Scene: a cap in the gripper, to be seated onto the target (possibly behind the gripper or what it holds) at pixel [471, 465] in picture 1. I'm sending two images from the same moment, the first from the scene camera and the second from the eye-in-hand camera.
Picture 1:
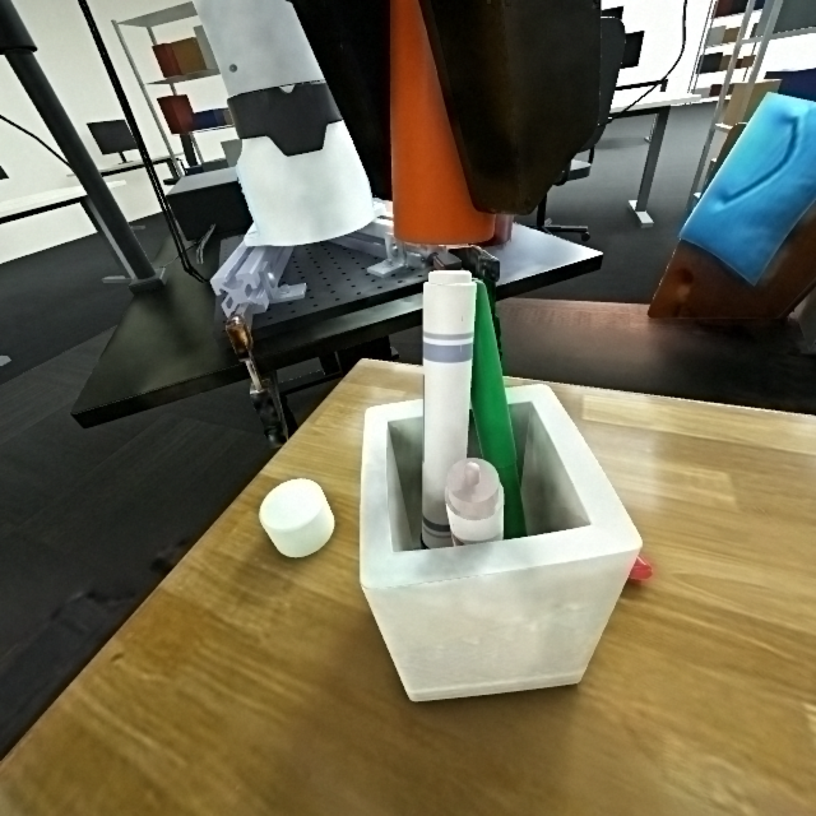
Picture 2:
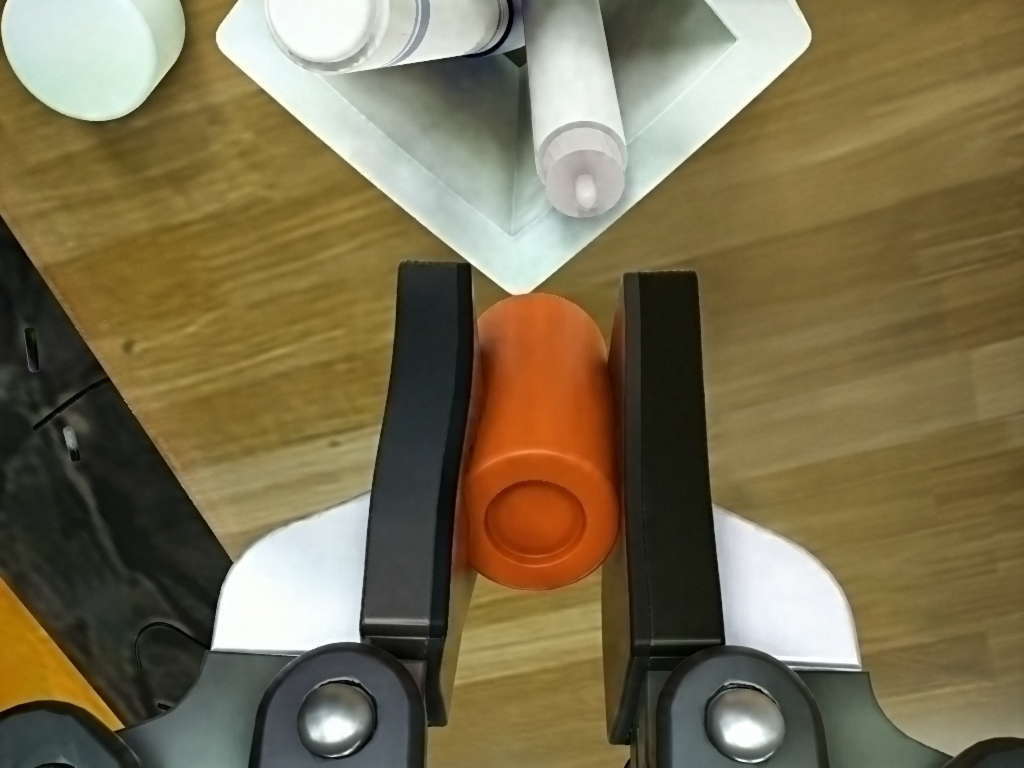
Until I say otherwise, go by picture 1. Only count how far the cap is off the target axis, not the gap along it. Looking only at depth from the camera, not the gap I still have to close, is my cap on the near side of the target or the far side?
It's on the far side.
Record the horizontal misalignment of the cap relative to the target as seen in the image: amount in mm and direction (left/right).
3 mm left
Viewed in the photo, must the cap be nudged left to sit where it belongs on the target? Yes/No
No
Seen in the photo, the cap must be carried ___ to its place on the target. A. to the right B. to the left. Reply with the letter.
A
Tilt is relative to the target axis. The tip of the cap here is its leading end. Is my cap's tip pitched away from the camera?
No.
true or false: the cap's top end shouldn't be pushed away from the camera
true
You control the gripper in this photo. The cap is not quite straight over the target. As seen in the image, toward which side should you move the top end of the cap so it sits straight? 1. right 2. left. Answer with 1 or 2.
2
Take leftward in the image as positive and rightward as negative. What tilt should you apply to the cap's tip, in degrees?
-6°
